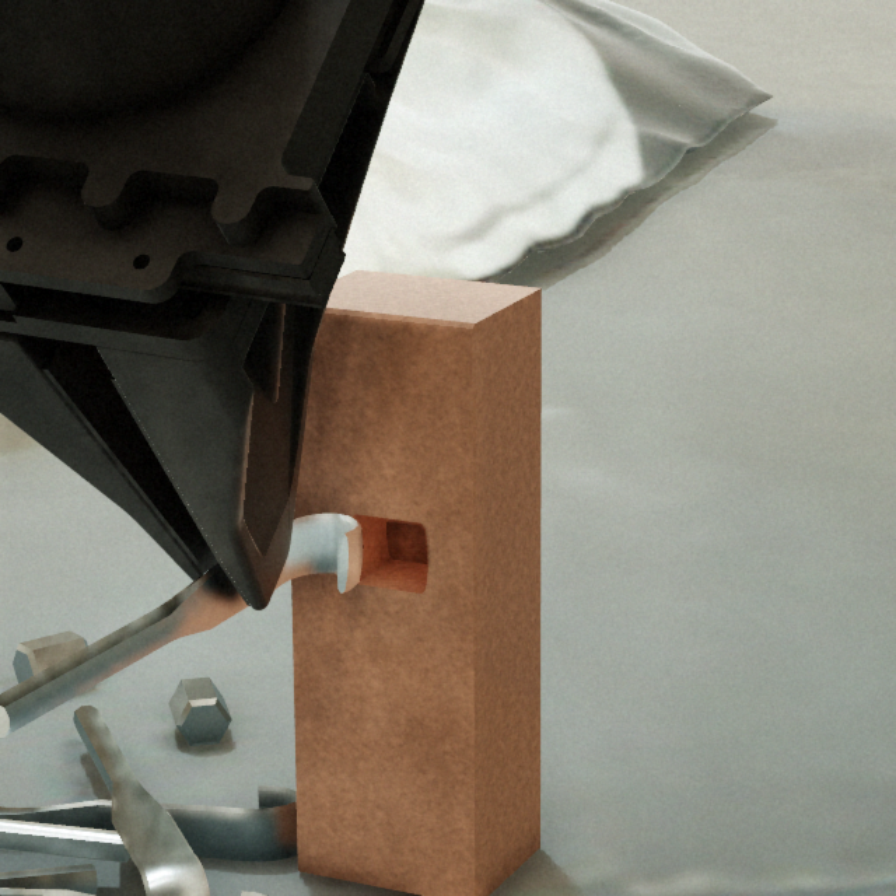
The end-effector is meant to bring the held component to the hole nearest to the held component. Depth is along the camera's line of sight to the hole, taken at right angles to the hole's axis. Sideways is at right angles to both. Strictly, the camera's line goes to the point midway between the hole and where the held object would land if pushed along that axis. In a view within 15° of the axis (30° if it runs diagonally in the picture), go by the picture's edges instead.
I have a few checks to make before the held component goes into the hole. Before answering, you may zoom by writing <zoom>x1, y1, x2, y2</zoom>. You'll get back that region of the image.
<zoom>170, 400, 500, 730</zoom>
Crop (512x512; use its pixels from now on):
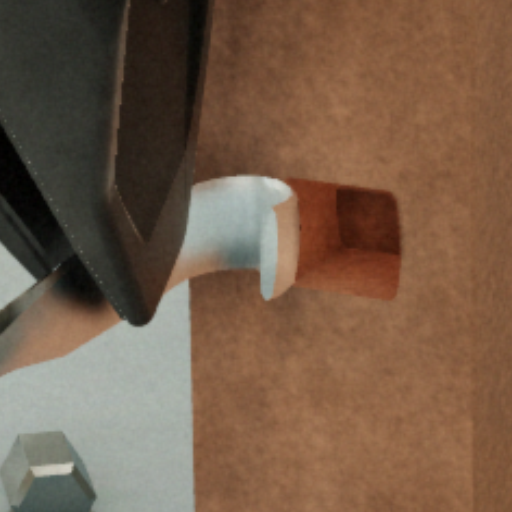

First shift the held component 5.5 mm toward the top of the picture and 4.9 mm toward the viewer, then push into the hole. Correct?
No. That move goes the wrong way. Twist the held component 3 degrees anticlockwise, as seen from its tail end. Shift the held component 5.5 mm toward the bottom of the picture and 4.9 mm toward the viewer. Then guide it straight in.
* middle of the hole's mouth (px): (339, 238)
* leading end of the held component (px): (271, 222)
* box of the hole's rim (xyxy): [277, 175, 401, 302]
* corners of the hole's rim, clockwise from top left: (277, 175), (400, 192), (401, 302), (279, 284)
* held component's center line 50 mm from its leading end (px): (42, 354)
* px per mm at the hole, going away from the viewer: 7.8
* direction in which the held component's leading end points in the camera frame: [0.43, -0.23, 0.87]
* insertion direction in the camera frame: [0.43, -0.26, 0.87]
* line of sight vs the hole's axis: 32 degrees
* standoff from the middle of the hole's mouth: 2.1 mm
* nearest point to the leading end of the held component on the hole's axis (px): (330, 244)
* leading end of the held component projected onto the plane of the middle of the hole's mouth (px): (280, 216)
